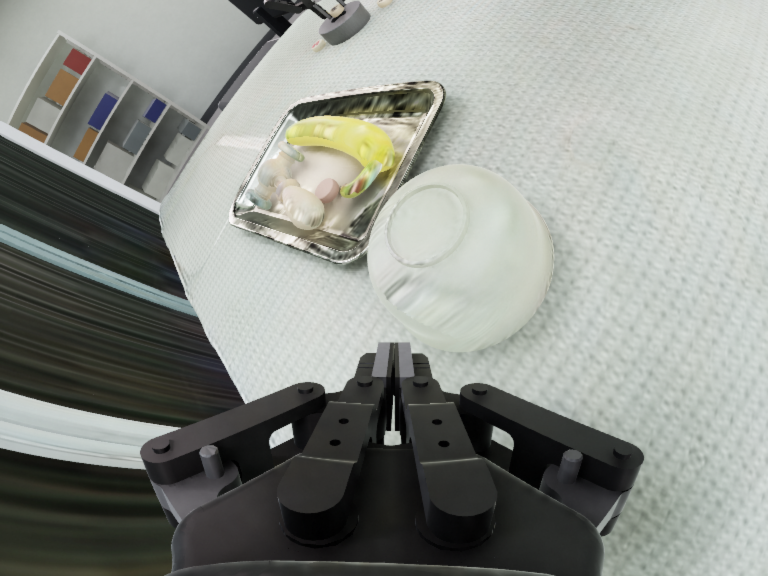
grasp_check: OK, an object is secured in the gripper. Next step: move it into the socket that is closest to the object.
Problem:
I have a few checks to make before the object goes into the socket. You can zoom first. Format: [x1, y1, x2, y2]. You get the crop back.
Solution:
[280, 0, 380, 100]
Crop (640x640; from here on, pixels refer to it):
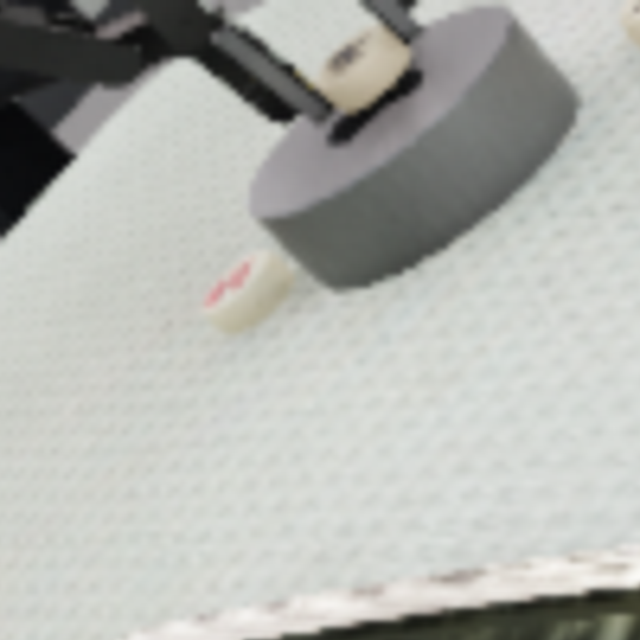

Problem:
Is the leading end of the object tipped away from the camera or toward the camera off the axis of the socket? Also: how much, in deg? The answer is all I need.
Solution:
Away, 2 degrees

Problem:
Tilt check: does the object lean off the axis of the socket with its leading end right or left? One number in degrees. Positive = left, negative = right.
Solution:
-5

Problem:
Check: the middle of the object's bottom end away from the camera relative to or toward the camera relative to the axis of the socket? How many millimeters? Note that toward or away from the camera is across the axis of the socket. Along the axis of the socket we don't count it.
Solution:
Unclear from this view: somewhere between 10.0 mm toward and 14.0 mm away. I'd look again from closer, or from another side.

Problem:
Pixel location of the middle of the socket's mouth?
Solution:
(375, 107)

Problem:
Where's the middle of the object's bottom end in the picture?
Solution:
(377, 81)

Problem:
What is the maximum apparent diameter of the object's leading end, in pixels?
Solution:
94 px

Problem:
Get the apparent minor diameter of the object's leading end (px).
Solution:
29 px

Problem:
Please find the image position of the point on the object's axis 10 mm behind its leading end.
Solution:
(349, 56)

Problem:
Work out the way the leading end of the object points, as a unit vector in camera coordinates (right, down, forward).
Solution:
[0.61, 0.24, 0.76]

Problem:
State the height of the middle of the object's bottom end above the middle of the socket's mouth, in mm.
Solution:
4.1 mm

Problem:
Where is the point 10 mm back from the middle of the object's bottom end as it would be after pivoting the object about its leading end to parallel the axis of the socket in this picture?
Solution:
(352, 54)

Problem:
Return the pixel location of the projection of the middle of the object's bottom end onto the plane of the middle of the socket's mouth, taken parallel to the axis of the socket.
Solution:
(387, 92)
